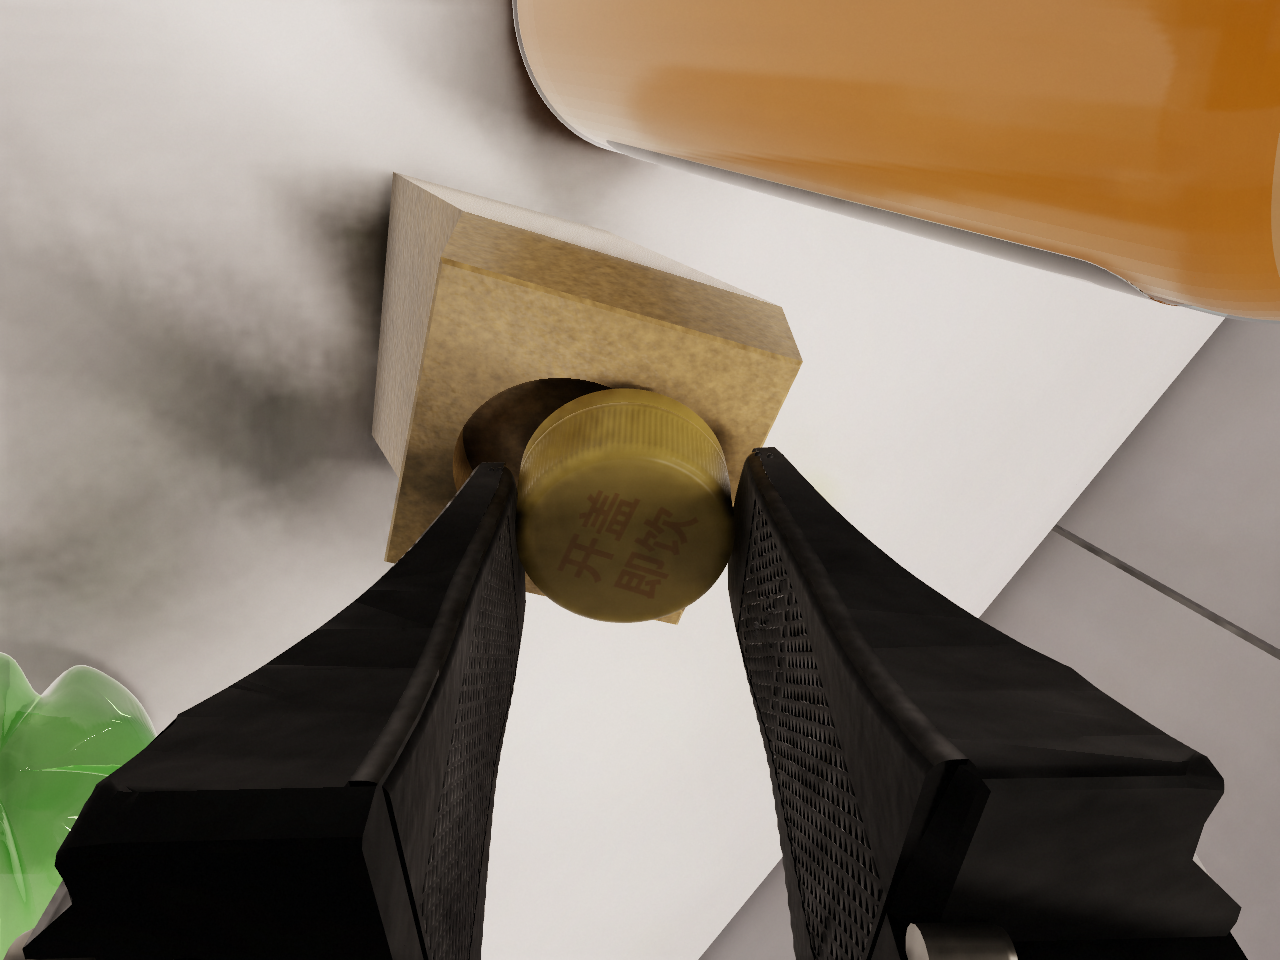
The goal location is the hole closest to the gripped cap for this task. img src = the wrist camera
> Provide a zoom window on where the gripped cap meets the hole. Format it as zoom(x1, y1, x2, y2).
zoom(310, 210, 950, 850)
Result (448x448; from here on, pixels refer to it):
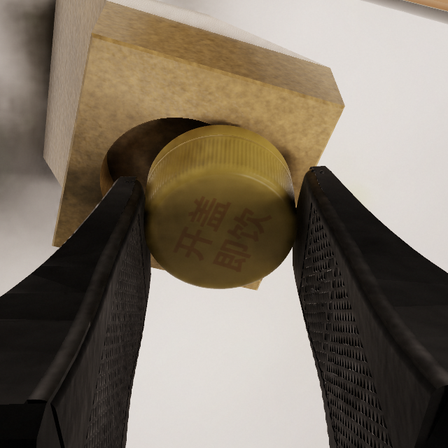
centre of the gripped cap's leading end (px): (219, 188)
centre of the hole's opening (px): (178, 186)
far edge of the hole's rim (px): (176, 245)
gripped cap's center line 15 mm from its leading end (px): (220, 230)
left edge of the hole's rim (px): (99, 182)
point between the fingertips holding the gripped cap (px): (219, 214)
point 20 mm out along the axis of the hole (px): (172, 244)
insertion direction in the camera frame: [-0.02, -0.58, 0.82]
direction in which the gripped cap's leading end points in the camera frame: [-0.03, -0.55, 0.84]
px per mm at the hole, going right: 4.5
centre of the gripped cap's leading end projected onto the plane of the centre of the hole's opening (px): (219, 178)

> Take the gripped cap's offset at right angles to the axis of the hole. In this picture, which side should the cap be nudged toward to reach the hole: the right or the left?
It should be nudged toward the left.

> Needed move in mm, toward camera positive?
-2.6 mm

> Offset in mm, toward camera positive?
2.6 mm
